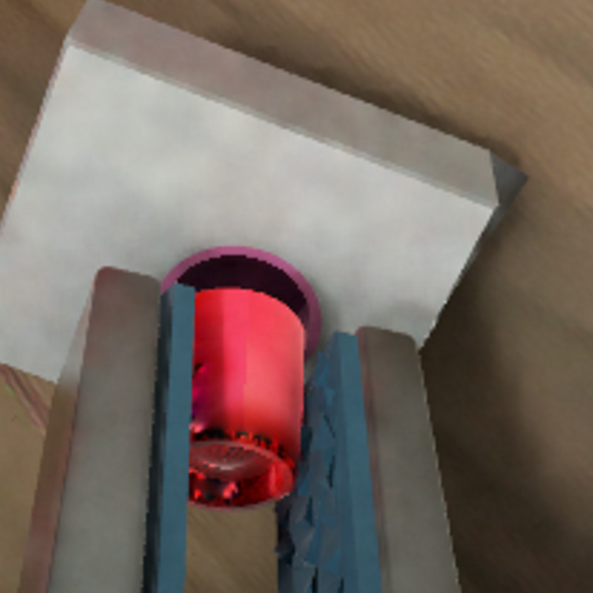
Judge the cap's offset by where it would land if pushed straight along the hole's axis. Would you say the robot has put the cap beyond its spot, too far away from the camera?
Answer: No

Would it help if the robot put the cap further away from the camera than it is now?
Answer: Yes

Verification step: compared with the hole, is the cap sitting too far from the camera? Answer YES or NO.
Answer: NO

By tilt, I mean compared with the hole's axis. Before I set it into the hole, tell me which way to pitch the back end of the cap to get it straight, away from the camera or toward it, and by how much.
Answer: Toward the camera by 20.7°

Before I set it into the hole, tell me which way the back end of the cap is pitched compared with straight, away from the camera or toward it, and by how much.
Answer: Away from the camera by 20.7°

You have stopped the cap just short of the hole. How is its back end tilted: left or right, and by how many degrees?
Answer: Right, 4.9°

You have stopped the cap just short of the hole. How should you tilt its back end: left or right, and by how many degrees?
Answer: Left, 4.9°
